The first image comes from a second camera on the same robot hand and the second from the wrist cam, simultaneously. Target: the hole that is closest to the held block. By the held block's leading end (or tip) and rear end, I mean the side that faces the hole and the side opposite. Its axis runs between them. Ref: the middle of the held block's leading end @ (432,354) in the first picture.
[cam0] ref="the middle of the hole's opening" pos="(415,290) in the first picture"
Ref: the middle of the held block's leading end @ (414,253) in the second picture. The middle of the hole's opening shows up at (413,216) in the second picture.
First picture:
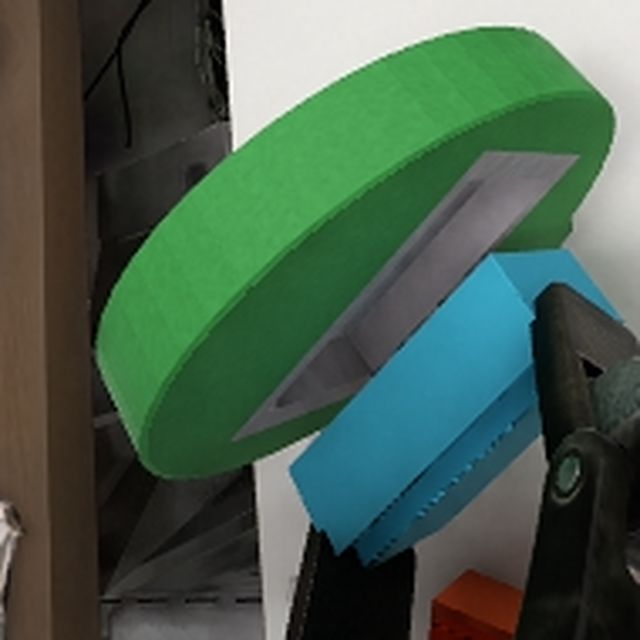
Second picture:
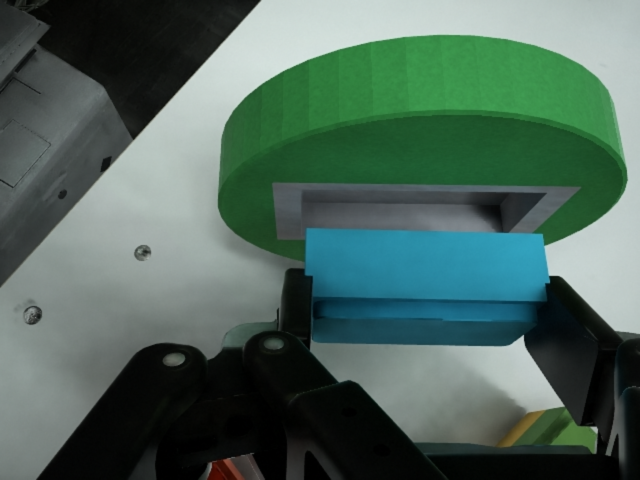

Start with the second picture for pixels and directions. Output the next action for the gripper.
Tilt the held block's rear end 4 degrees away from the viewer, pivoting on its leading end. Shift the held block 7 mm away from the viewer. Then push it straight in.
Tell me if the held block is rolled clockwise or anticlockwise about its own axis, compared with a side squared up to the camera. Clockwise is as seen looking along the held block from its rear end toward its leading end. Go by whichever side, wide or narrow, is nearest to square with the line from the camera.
Clockwise
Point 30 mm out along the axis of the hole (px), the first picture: (498,406)
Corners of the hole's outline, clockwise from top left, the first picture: (470,180), (551,179), (374,373), (265,413)
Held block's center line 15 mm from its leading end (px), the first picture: (472,419)
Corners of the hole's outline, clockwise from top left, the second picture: (301,189), (547,192), (503,237), (300,235)
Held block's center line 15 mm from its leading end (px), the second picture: (417,302)
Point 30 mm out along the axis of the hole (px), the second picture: (418,311)
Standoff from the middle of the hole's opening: 14 mm
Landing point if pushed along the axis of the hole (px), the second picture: (411,208)
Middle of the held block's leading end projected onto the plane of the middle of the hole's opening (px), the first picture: (394,299)
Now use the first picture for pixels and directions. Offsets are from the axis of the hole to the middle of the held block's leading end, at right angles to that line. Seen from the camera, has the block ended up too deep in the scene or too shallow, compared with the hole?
Too shallow
